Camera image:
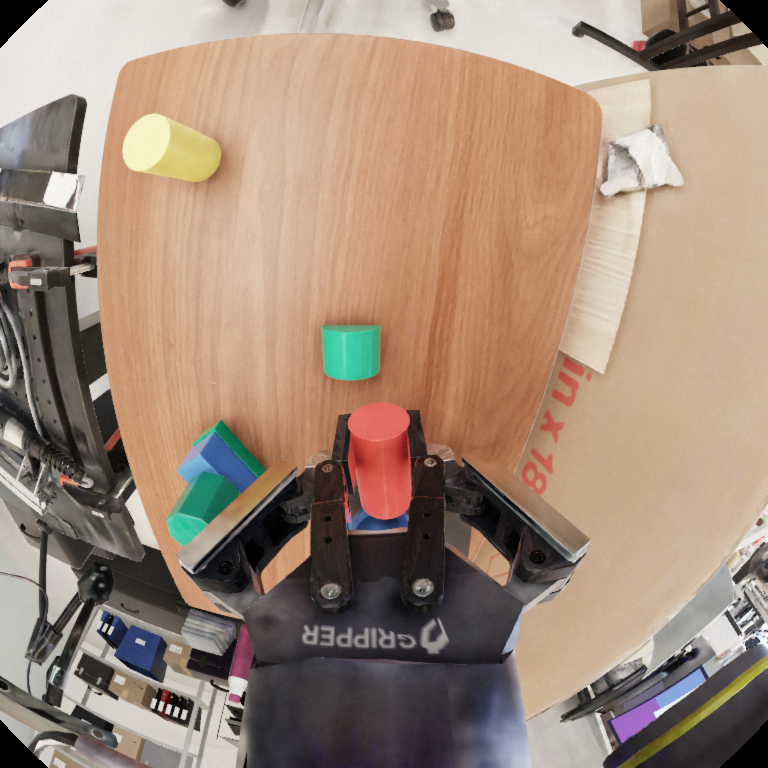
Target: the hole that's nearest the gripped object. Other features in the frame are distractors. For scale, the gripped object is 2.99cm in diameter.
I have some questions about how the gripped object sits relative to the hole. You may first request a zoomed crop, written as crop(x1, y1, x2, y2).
crop(280, 350, 520, 590)
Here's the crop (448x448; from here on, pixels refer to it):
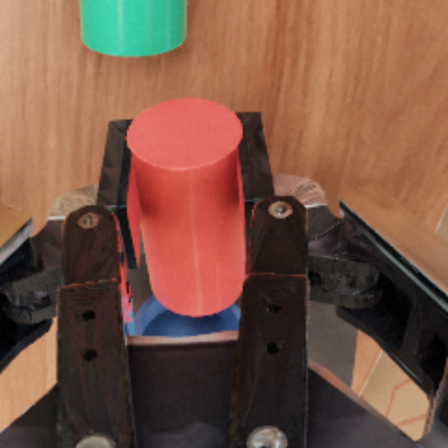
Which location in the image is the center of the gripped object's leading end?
(197,279)
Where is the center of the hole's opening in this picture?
(190,332)
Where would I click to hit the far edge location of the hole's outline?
(193,290)
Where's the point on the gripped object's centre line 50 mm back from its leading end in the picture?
(187,162)
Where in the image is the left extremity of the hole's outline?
(139,327)
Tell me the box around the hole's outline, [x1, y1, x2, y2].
[139, 290, 241, 377]
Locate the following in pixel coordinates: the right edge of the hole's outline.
(241,336)
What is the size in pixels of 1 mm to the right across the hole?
3.3
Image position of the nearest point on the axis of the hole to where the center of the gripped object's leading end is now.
(190,328)
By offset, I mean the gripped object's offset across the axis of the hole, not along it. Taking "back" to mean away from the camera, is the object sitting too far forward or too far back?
too far back
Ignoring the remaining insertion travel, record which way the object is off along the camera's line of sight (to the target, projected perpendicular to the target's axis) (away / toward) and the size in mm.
Away, 18.0 mm
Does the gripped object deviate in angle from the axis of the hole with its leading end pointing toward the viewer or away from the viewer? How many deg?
toward, 6 degrees
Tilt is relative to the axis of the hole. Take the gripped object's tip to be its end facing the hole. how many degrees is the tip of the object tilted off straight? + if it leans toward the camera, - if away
+6°
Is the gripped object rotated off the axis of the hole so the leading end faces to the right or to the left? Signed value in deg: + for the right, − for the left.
+6
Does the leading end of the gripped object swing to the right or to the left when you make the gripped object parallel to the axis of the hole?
left
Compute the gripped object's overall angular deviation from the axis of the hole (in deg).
9 degrees
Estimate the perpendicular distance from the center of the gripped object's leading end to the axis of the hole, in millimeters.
18.1 mm
